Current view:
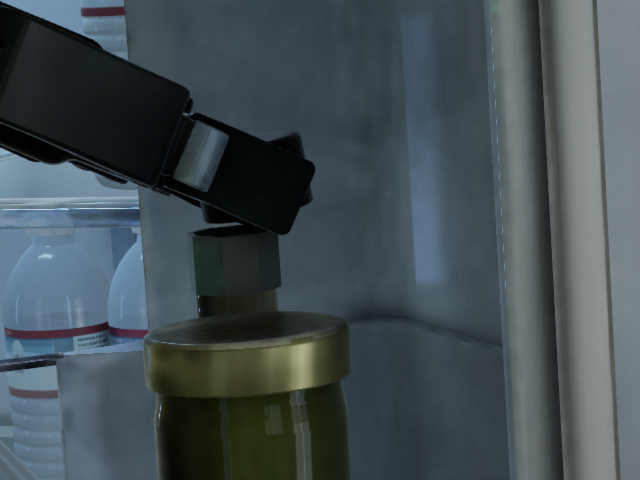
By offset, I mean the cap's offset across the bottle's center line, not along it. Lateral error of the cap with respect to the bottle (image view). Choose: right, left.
Right
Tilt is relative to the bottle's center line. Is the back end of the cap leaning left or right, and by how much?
Left, 7°
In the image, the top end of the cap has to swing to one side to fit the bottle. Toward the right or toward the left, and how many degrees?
Toward the right, 7°
